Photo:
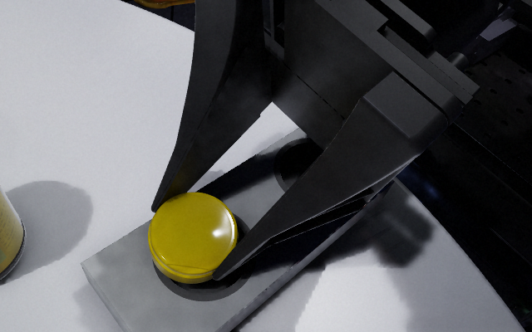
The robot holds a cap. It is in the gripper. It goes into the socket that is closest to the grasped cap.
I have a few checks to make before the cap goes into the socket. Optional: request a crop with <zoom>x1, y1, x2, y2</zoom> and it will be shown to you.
<zoom>110, 132, 310, 332</zoom>
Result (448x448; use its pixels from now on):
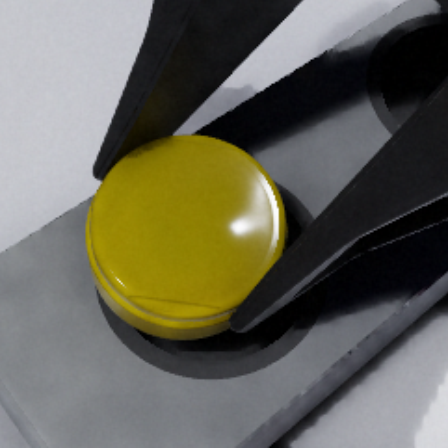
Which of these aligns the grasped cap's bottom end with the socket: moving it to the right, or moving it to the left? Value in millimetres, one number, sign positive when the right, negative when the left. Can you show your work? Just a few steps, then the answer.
Lower end at (184, 246), socket at (214, 264)
Gap along the axis ≈ 4.0 mm
Pushed straight in, it lands at (184, 254)
Its miss has a component of 30.5 px to the left
Scale that way ≈ 4.69 px/mm
Offset = 30.5 / 4.69 = 6.5 mm
Answer: 6.5
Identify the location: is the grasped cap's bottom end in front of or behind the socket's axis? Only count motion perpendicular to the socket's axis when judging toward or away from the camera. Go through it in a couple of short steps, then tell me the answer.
Lower end at (184, 246), socket at (214, 264)
Gap along the axis ≈ 4.0 mm
Pushed straight in, it lands at (184, 254)
Its miss has a component of 8.8 px away from the viewer
Scale that way ≈ 4.25 px/mm
Offset = 8.8 / 4.25 = 2.1 mm
Answer: behind
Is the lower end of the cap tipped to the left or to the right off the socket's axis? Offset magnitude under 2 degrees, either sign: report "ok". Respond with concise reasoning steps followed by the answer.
Lower end at (184, 246)
10 mm back along its center line: (188, 229)
If it were straight, that would be at (185, 224)
The difference has a component of 3.2 px to the right
At about 4.96 px/mm, that's 3.2 / 4.96 = 0.6 mm
Its top leans asin(0.6 / 10) = 3° that way, so its lower end points to the left
Answer: left
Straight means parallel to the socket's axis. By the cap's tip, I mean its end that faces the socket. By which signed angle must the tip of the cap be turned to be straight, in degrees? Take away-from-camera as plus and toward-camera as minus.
-7°
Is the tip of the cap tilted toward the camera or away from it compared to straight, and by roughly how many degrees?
Away from the camera, 7°
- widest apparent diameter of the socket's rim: 200 px
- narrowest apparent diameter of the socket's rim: 182 px
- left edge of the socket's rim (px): (113, 260)
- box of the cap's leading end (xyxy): [88, 160, 277, 340]
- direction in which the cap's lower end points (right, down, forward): [-0.22, 0.49, 0.85]
